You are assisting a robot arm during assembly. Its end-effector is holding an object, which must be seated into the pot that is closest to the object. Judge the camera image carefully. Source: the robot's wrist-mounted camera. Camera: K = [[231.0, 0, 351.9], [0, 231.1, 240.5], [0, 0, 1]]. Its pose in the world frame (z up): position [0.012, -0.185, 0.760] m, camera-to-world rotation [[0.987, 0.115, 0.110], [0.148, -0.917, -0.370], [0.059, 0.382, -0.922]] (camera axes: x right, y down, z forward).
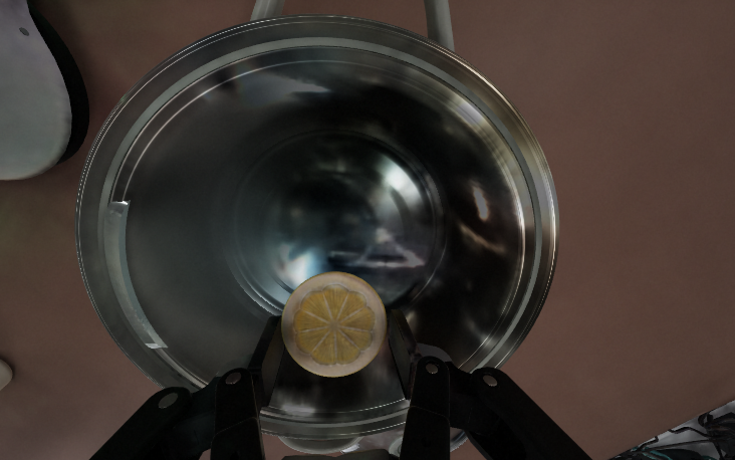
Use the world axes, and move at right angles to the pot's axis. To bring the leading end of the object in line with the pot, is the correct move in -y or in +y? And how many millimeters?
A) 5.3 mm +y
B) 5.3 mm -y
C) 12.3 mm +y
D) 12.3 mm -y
C
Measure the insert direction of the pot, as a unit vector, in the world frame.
[0.00, 0.00, -1.00]
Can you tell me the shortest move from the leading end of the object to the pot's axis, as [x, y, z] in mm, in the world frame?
[-2.1, 12.3, 0.0]
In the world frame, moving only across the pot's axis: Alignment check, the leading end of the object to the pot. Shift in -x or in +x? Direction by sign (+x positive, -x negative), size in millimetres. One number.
-2.1
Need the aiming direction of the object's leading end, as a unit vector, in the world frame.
[0.06, -0.35, -0.93]
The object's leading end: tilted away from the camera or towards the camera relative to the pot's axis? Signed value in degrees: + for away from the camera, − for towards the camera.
21
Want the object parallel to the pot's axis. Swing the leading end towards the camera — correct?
yes
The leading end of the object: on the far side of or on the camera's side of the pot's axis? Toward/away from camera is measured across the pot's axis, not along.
far side
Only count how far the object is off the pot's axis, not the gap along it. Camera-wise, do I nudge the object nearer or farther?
nearer
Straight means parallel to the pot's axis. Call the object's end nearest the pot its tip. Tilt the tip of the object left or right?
Left
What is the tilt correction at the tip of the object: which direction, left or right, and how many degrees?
Left, 2°
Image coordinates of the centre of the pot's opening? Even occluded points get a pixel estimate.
[334, 293]
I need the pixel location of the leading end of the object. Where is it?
[334, 322]
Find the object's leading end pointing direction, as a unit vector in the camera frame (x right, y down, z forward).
[-0.04, -0.03, 1.00]
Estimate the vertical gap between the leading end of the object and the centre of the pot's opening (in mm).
10.6
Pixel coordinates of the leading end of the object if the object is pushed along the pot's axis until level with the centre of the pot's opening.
[334, 310]
